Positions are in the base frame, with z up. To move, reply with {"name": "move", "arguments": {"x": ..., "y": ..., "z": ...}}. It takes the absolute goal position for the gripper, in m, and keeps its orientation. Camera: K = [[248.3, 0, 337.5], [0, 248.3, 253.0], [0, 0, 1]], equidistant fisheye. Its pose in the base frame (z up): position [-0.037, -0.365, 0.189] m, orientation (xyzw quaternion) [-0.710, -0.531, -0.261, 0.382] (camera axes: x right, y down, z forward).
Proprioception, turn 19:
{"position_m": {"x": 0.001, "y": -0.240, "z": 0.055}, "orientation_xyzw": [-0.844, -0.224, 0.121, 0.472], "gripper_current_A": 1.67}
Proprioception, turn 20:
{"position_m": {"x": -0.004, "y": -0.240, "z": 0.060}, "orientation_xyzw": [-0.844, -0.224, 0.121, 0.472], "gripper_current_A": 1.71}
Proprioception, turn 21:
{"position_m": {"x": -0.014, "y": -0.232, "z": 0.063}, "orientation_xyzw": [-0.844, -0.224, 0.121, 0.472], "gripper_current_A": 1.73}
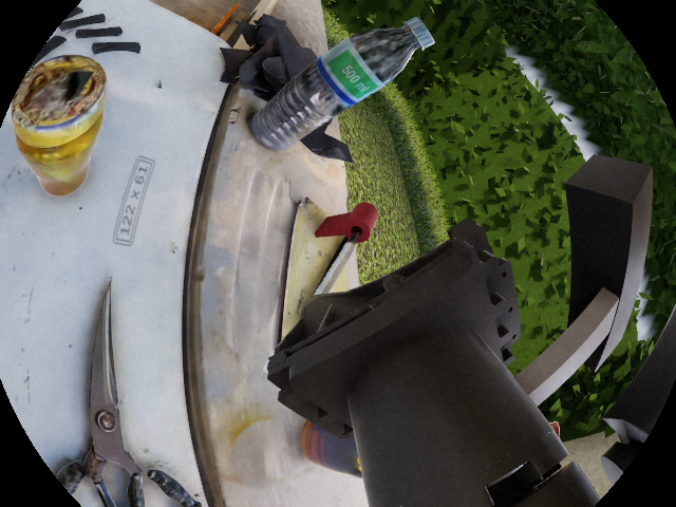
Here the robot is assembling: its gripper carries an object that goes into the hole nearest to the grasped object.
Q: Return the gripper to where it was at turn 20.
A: {"name": "move", "arguments": {"x": -0.004, "y": -0.240, "z": 0.060}}
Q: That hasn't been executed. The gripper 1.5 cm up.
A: {"name": "move", "arguments": {"x": -0.014, "y": -0.232, "z": 0.078}}
